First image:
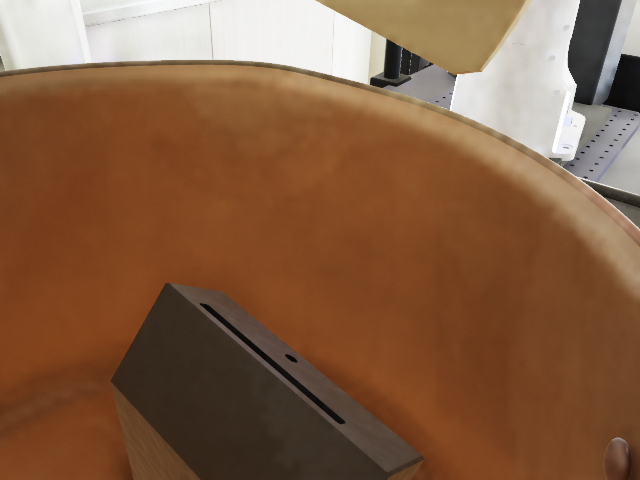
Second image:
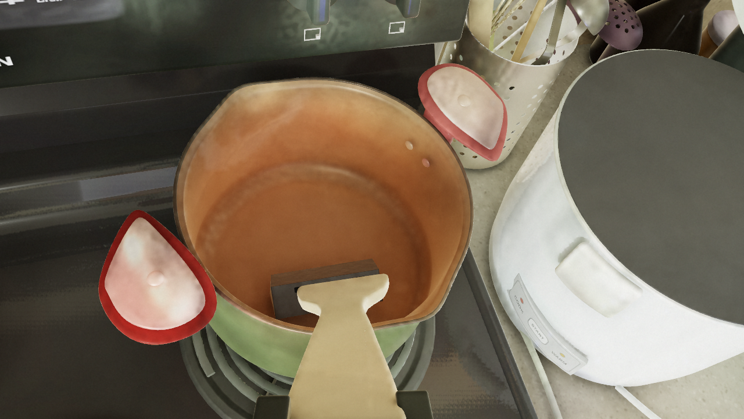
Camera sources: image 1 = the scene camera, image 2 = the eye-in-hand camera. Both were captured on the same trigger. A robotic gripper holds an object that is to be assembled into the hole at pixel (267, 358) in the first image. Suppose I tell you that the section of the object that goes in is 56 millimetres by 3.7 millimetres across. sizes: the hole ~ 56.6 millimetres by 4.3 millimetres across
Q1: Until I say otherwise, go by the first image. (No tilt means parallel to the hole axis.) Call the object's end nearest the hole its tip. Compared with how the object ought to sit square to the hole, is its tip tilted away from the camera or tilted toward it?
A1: Away from the camera
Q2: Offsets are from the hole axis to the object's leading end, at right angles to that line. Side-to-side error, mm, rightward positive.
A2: -18 mm
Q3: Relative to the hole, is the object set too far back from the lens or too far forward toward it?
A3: Too far forward toward the lens, 20 mm.
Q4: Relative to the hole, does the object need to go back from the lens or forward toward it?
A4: Back from the lens, 20 mm.
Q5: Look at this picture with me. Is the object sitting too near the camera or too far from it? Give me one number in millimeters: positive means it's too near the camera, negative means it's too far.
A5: +20 mm
